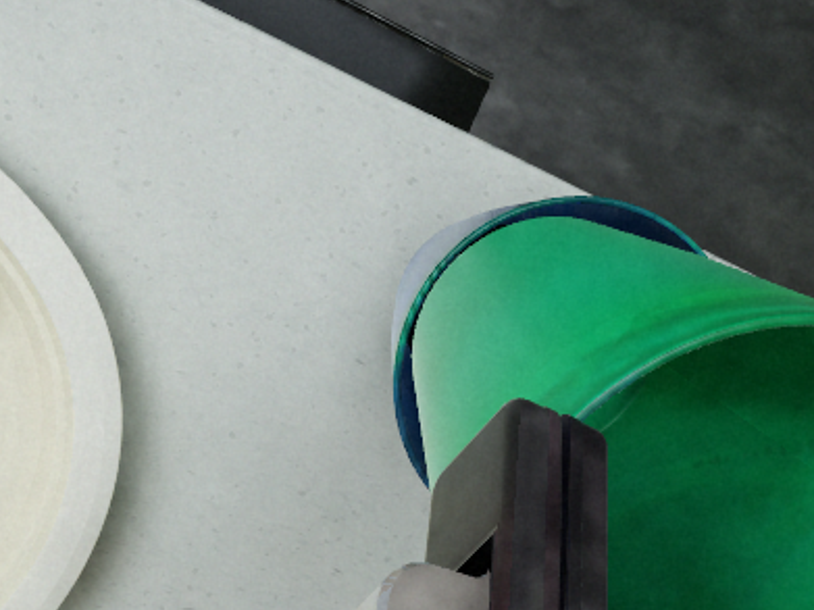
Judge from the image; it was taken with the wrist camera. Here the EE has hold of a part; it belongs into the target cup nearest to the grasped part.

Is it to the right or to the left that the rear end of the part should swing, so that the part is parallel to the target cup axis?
Left
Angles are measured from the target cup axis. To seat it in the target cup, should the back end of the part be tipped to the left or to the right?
left
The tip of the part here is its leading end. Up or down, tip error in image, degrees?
Up 11°
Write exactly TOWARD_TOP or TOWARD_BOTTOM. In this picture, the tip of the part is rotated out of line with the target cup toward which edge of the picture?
TOWARD_TOP
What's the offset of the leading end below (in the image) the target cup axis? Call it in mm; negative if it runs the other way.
-13.7
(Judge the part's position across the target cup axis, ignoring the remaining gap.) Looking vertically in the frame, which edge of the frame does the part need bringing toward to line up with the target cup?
The bottom edge
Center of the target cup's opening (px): (574, 379)
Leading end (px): (539, 342)
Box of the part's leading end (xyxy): [410, 214, 661, 459]
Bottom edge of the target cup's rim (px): (571, 544)
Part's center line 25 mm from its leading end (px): (587, 398)
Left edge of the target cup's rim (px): (400, 389)
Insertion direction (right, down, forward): [-0.23, -0.24, 0.94]
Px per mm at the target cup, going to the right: 4.4
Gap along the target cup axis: 21.7 mm
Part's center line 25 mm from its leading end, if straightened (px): (578, 372)
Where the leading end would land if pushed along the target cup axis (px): (511, 320)
